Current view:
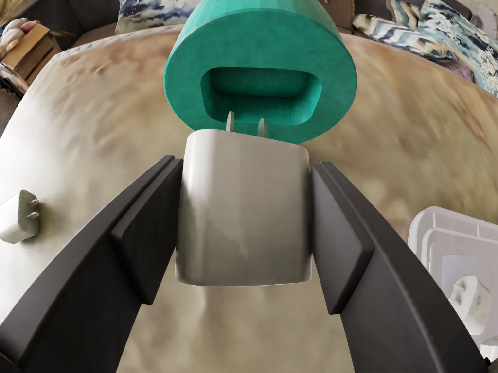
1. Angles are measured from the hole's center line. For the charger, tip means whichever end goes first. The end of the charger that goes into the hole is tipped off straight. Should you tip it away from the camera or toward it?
away
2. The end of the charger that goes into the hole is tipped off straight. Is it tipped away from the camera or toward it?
toward
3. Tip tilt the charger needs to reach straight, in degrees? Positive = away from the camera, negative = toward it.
+6.5°
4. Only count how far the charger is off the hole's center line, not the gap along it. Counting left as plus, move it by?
-5.2 mm
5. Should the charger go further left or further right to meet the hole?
right
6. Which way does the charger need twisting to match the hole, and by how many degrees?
Counterclockwise, 17.8°
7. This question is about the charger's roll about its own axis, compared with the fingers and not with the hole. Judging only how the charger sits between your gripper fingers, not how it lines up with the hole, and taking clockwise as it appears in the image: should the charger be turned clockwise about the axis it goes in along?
No
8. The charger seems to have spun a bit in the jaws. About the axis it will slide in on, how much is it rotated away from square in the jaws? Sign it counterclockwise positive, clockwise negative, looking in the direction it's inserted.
-18.9°
